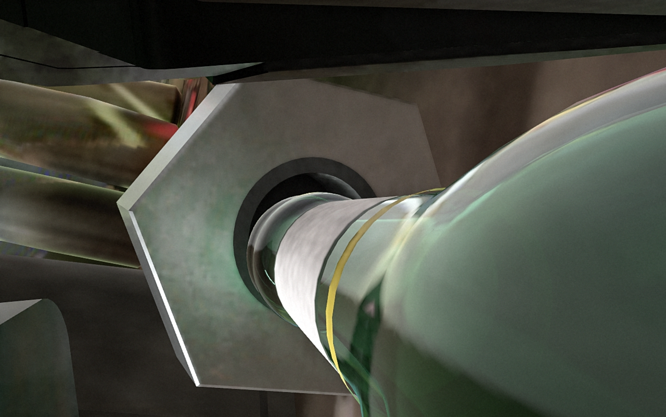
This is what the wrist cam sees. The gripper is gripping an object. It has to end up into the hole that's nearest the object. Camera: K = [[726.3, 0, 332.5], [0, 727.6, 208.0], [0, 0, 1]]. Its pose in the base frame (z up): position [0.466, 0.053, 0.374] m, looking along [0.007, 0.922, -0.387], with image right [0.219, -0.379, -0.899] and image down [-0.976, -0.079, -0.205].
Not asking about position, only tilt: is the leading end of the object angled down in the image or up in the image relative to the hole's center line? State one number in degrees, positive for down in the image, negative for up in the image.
0

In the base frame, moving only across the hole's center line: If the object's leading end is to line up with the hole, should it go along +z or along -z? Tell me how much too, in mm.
2.6 mm -z

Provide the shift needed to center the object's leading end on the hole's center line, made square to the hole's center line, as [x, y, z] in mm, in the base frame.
[3.6, 0.0, -2.6]

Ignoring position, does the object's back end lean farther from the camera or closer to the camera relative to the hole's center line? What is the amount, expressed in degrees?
0°

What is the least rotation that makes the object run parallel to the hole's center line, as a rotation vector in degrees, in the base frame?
[0, 0, 0]

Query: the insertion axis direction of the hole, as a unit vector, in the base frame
[0.00, 1.00, 0.00]

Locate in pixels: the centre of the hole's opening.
(312, 238)

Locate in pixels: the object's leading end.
(299, 252)

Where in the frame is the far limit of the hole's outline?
(368, 259)

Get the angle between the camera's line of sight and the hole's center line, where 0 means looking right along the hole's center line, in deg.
22

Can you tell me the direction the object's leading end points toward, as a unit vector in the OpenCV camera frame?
[-0.37, -0.08, 0.92]

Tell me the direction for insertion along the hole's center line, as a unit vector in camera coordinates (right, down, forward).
[-0.38, -0.08, 0.92]

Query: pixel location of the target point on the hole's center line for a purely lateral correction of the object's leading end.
(313, 239)

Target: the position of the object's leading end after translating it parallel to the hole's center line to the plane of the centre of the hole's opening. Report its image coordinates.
(298, 252)
